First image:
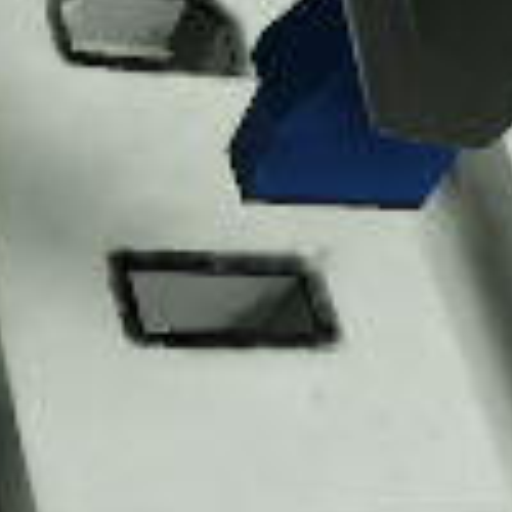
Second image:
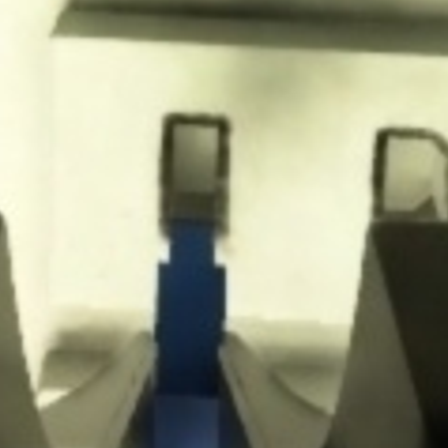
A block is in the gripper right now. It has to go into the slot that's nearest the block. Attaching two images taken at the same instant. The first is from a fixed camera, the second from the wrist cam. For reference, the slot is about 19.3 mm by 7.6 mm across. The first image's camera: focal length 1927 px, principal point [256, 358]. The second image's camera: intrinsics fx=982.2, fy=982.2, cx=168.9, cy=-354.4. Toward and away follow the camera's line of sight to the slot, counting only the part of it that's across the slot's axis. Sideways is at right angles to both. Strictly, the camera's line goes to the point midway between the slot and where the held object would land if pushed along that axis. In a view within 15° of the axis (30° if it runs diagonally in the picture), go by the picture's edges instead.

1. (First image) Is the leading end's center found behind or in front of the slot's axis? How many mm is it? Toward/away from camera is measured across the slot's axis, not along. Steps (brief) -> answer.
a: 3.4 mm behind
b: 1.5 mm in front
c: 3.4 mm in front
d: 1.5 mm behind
The first image: leading end at [324, 180], slot at [226, 300]
The second image: leading end at [189, 276], slot at [194, 179]
Let g be the gap along the axis, d the offset away from the first image's camera, and s the offset to the right in the first image
s ≈ 1.9 mm
In the first image it looks 14.2 mm out along the axis: 0.69 g + 0.73 d - 0.01 s = 14.2
In the second image it looks 0.0 mm across the axis (right is positive): 0.79 d - 0.62 s = 0.0
Solving: g = 19.0 mm, d = 1.5 mm
Answer: d

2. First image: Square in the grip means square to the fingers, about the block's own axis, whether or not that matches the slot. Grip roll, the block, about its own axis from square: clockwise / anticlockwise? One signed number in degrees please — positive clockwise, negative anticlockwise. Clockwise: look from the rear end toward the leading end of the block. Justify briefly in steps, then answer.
Across its leading end, its midline runs from [233, 175] to [411, 184]
Square in the fingers, that would run from [234, 178] to [410, 182]
So it's rolled about 2° clockwise
Answer: 2

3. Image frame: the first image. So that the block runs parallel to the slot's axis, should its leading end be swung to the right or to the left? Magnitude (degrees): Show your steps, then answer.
Leading end at [324, 180]
10 mm back along its center line: [366, 107]
If it were straight, that would be at [369, 108]
The difference has a component of 3.3 px to the left
At about 11.37 px/mm, that's 3.3 / 11.37 = 0.3 mm
Its rear end leans asin(0.3 / 10) = 2° that way, so its leading end points to the right
Answer: 2° left
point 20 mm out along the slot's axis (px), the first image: [305, 172]
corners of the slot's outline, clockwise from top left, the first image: [127, 266], [303, 272], [322, 334], [143, 330]
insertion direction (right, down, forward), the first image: [-0.37, 0.56, 0.74]
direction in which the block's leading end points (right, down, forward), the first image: [-0.34, 0.57, 0.74]
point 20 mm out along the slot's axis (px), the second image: [190, 266]
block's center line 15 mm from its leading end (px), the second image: [187, 357]
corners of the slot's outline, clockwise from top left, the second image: [173, 124], [218, 127], [214, 233], [170, 230]
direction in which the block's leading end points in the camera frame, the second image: [0.04, -0.09, 1.00]
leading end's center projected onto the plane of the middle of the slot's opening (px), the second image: [193, 192]
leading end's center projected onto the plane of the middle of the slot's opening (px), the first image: [248, 301]
